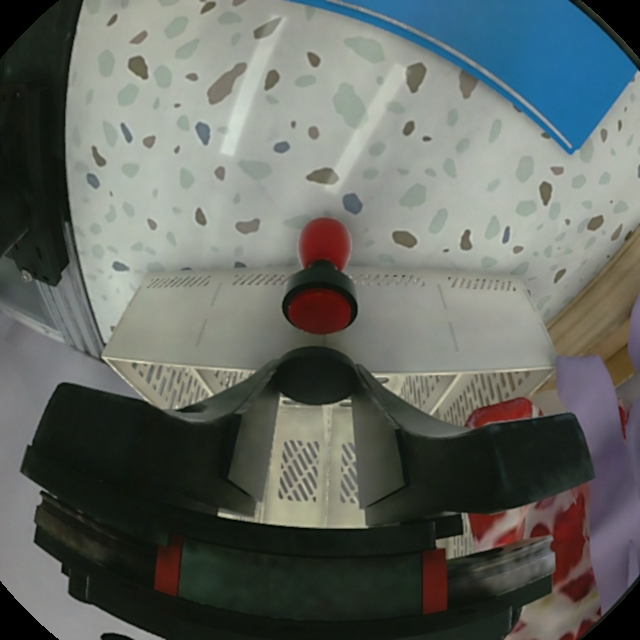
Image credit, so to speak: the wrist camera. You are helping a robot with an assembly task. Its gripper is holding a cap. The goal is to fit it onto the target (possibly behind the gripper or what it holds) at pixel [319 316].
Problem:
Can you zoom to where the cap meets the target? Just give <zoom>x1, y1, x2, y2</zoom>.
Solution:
<zoom>210, 240, 390, 420</zoom>
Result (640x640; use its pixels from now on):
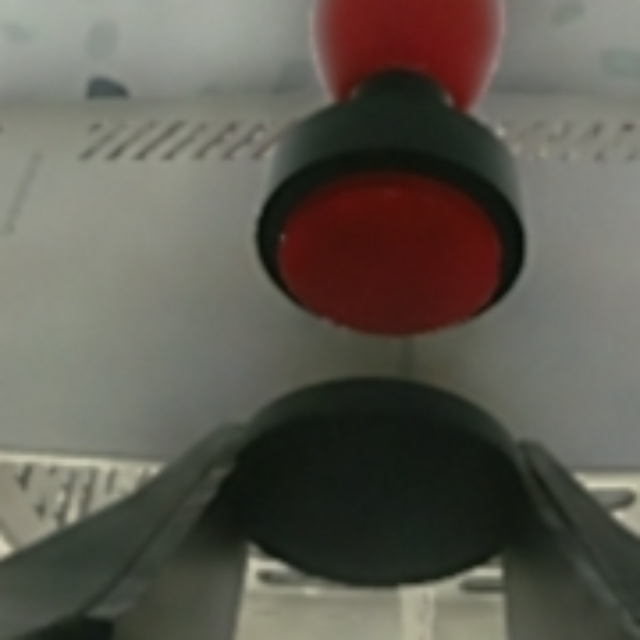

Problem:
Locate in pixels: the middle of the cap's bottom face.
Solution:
[377, 473]

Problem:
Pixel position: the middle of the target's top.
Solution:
[388, 270]

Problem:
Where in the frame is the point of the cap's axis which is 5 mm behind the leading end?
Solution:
[376, 503]

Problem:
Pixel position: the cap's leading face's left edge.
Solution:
[232, 462]

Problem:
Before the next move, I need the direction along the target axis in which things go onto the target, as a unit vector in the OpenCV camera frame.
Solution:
[0.05, -0.76, 0.65]

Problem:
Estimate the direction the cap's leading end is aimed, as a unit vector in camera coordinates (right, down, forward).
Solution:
[0.04, -0.67, 0.75]

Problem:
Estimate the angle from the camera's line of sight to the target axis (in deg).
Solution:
48.5°

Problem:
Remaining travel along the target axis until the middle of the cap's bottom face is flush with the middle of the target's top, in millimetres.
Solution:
24 mm

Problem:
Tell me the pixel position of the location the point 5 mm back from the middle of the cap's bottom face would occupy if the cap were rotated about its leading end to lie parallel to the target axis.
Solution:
[375, 505]

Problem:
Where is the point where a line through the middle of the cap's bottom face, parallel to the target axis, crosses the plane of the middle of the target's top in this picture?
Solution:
[387, 335]

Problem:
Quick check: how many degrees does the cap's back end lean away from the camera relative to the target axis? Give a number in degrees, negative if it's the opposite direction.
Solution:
-7.5

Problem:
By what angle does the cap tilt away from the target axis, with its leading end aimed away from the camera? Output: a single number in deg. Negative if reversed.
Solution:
7.5

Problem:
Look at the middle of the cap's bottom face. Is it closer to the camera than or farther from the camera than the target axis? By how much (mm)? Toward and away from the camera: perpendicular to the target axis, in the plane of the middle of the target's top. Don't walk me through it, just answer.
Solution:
farther, 15 mm

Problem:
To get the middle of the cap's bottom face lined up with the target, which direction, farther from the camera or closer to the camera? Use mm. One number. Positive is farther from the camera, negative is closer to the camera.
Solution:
-15

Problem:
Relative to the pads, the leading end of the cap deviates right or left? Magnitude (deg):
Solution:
right, 0.2°
